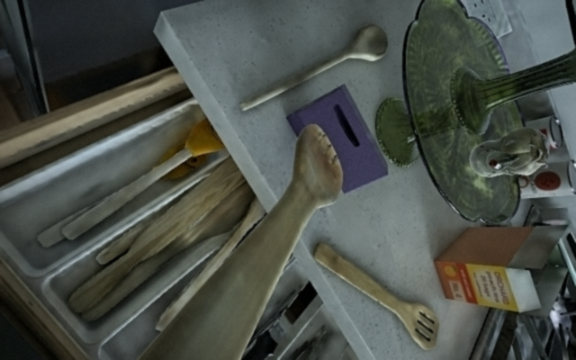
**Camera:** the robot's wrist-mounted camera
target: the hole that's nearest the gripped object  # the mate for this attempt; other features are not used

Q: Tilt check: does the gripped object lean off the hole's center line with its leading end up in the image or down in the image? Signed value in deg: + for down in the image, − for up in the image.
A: 1

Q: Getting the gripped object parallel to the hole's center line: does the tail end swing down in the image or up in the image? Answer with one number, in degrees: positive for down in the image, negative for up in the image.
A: 1

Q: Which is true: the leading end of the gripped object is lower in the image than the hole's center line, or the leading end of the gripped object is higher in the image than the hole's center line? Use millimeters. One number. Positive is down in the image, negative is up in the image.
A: 6.5

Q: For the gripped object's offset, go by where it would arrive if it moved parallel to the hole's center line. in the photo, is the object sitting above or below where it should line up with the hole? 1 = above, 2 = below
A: 2
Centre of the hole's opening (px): (345, 126)
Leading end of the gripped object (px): (329, 144)
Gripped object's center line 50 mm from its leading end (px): (318, 162)
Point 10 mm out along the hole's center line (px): (344, 128)

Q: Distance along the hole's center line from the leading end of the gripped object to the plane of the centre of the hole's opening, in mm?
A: Can't tell exactly when looking along the axis: probably 39 to 71 mm. A side view would help.
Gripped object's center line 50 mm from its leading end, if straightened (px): (320, 163)
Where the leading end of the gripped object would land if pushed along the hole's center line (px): (336, 132)
